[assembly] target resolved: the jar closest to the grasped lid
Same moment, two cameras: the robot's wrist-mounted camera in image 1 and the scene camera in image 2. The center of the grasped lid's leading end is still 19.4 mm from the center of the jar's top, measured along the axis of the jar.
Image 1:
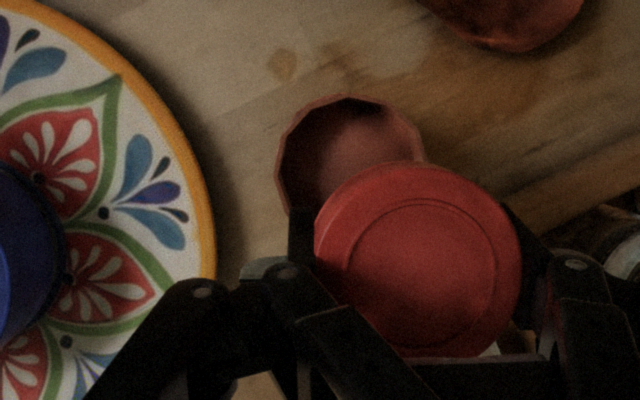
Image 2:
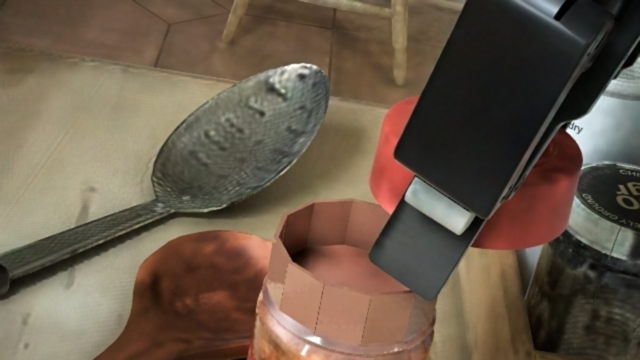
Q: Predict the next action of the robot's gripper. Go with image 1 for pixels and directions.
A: Shift the grasped lid 0.0140 m to the left and 0.0230 m toward the top of the picture. Then slide it straight on.

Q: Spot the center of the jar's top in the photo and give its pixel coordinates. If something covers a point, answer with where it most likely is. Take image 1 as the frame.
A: [351, 172]

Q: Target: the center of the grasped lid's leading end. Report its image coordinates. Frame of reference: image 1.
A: [404, 257]

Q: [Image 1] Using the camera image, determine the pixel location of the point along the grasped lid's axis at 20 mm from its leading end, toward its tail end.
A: [419, 275]

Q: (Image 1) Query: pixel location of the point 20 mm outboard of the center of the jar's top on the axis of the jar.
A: [357, 179]

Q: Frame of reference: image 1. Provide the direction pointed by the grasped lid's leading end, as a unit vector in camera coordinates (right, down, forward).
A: [-0.04, -0.12, 0.99]

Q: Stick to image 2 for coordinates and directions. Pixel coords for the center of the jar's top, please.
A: [361, 244]

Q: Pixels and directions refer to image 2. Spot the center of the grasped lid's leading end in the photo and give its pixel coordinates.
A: [468, 196]

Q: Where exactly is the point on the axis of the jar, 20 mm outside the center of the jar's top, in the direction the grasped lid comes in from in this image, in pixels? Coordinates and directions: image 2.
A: [374, 184]

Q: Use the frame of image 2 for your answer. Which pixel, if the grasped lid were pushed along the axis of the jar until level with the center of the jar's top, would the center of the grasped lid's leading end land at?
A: [454, 254]

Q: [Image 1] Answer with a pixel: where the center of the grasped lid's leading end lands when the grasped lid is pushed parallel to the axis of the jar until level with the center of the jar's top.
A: [393, 242]

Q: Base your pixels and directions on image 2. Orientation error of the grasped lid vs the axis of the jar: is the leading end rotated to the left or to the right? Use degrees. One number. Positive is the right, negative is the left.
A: 1
